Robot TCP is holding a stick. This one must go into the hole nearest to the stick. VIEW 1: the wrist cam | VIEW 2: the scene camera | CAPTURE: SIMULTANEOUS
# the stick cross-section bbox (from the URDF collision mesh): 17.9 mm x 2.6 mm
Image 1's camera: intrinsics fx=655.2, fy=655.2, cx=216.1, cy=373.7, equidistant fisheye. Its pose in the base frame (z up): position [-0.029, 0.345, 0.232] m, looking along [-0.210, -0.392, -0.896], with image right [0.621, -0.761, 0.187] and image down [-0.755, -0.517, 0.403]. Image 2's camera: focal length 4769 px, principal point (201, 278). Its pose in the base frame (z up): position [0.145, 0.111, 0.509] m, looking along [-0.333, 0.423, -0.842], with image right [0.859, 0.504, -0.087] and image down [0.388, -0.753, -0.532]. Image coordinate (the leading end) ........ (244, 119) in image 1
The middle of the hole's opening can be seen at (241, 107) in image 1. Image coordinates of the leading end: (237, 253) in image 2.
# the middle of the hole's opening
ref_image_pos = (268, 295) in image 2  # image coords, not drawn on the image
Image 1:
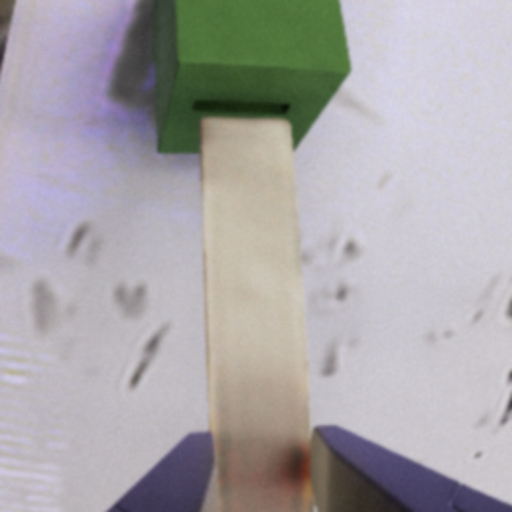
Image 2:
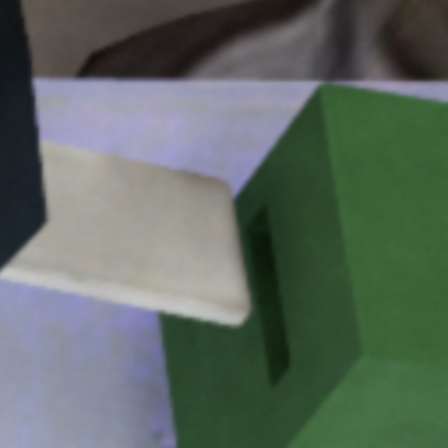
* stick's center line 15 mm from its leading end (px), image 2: (104, 225)
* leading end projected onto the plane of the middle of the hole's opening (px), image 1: (242, 95)

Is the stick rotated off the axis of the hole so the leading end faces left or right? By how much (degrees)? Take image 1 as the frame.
right, 1 degree
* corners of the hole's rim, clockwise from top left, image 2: (265, 201), (291, 365), (271, 391), (246, 227)
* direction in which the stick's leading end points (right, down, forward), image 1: [-0.04, -0.99, 0.14]
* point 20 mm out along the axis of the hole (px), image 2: (89, 269)
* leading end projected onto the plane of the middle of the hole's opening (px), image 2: (288, 261)
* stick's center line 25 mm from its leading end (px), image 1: (251, 237)
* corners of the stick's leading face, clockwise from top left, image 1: (199, 116), (290, 118), (288, 124), (198, 122)

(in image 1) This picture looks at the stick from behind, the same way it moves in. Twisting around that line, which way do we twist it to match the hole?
Clockwise.

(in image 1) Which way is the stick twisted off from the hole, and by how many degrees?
Counterclockwise, 5°
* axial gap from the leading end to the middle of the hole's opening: 6 mm

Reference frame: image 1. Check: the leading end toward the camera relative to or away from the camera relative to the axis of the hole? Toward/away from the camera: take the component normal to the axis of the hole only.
toward

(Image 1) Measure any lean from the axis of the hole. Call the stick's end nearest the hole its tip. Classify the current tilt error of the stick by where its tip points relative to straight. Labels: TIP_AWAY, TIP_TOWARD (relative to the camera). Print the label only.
TIP_AWAY
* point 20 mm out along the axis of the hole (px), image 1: (248, 195)
